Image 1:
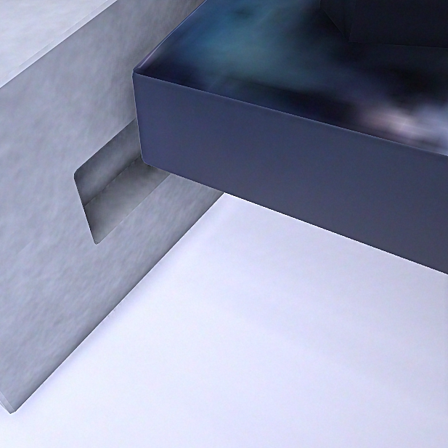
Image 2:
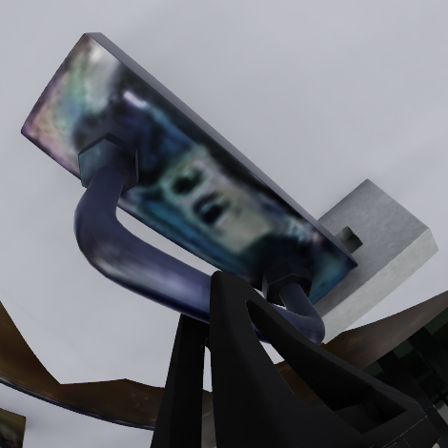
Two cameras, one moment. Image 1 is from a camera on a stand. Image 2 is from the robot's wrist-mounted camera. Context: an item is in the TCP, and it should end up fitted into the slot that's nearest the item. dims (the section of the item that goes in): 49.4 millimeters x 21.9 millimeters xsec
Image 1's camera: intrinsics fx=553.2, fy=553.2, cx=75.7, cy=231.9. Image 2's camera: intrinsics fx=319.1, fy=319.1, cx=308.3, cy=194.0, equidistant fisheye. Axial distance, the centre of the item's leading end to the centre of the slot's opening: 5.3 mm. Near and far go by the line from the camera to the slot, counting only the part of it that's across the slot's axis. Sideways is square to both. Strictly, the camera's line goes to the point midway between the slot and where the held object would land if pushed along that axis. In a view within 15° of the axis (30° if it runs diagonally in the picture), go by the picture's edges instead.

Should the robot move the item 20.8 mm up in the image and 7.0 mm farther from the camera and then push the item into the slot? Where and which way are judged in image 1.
No. That move goes the wrong way. Tilt the item's tail end 4° down in the image and 6° closer to the camera, pivoting on its leading end. Turn it 3° counterclockwise, as seen from its tail end. Shift the item 20.8 mm down in the image and 7.0 mm farther from the camera. Then slide it straight in.
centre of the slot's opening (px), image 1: [157, 144]
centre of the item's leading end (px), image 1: [195, 55]
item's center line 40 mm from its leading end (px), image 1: [400, 97]
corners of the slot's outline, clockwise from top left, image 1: [72, 173], [219, 43], [222, 123], [95, 246]
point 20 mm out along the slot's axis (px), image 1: [230, 175]
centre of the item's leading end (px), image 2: [325, 279]
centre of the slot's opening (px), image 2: [327, 256]
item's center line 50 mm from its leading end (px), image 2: [275, 246]
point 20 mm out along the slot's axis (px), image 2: [314, 242]
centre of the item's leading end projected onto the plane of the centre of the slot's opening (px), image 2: [329, 282]
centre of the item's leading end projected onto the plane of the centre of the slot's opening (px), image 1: [175, 49]
